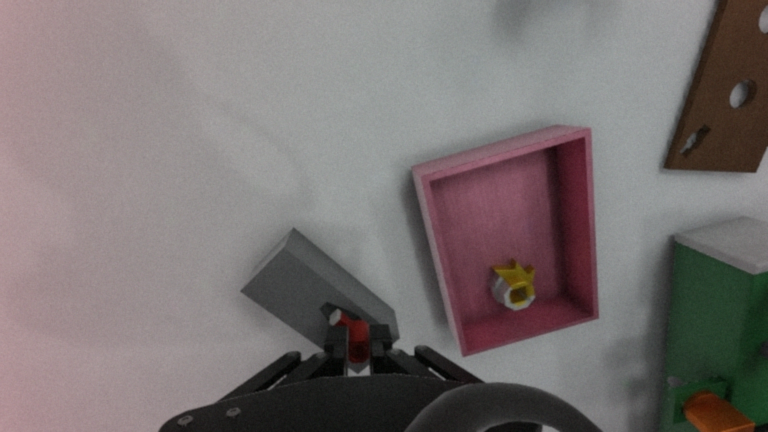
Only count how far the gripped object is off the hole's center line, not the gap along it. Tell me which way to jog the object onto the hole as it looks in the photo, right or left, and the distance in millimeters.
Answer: Left, 5 millimeters

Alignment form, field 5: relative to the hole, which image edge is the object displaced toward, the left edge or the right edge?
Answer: Right edge
